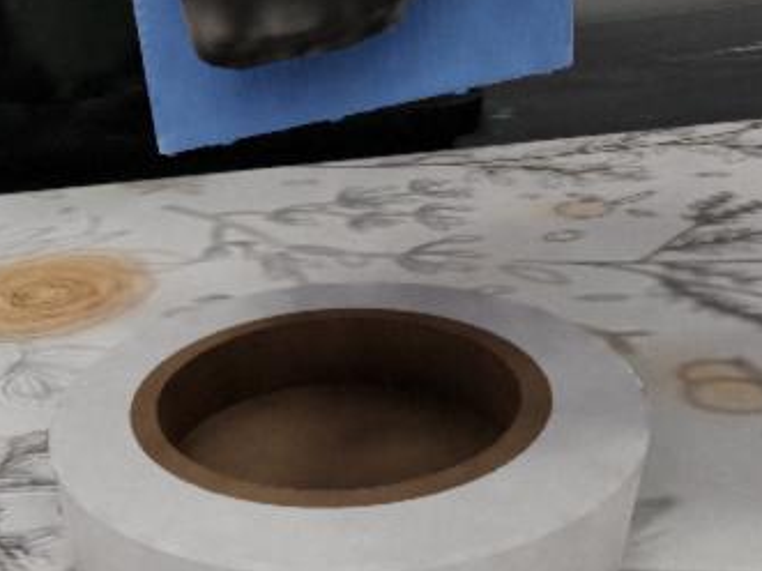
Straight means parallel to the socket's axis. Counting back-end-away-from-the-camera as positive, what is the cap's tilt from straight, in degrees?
13 degrees

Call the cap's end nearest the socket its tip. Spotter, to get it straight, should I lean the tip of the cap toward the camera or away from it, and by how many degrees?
Away from the camera, 13°

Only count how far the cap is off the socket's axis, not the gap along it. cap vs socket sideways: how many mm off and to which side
2 mm, right

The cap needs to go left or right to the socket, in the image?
Left

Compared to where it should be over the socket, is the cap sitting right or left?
right

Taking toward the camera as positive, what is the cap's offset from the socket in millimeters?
2 mm

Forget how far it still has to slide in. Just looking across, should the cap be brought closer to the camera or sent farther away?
farther away

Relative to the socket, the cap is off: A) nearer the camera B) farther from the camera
A

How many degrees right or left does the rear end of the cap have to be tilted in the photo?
7° right.
